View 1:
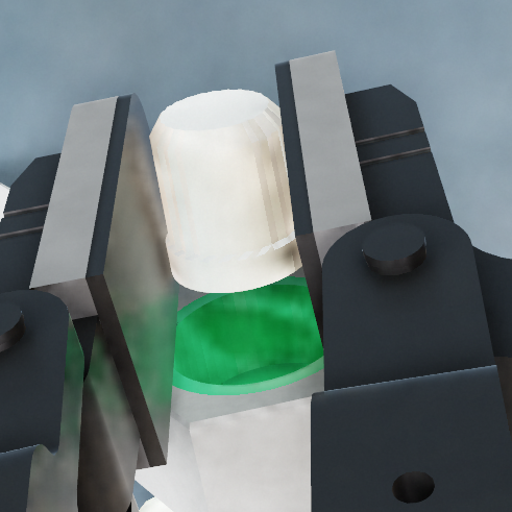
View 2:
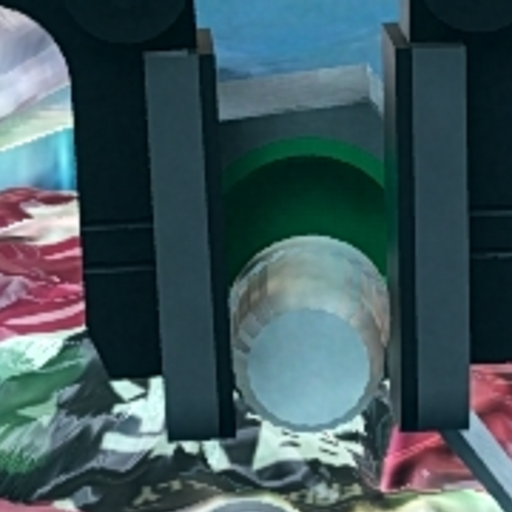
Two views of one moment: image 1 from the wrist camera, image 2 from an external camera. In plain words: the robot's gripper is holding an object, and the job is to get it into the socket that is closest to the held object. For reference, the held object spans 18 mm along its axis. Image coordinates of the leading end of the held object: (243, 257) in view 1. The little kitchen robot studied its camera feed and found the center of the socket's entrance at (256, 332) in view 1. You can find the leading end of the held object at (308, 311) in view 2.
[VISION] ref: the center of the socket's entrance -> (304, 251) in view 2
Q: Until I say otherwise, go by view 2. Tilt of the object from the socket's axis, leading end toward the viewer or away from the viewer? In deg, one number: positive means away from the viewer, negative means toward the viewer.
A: -1
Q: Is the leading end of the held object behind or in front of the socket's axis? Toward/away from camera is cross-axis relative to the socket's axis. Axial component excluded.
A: behind
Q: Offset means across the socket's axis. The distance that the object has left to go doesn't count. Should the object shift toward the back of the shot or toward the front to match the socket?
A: Toward the front
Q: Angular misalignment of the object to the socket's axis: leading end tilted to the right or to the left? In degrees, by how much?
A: 1° right
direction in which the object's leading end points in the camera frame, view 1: [0.17, 0.93, 0.34]
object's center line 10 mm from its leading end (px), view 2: (307, 342)
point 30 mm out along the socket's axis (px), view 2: (306, 335)
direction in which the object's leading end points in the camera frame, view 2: [-0.05, -0.34, 0.94]
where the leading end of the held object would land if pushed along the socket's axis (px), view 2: (308, 292)
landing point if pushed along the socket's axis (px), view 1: (254, 312)
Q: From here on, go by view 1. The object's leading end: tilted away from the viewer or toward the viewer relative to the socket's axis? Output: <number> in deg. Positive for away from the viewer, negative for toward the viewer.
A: -1
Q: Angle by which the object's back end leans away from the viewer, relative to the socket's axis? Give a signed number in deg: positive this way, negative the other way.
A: 1
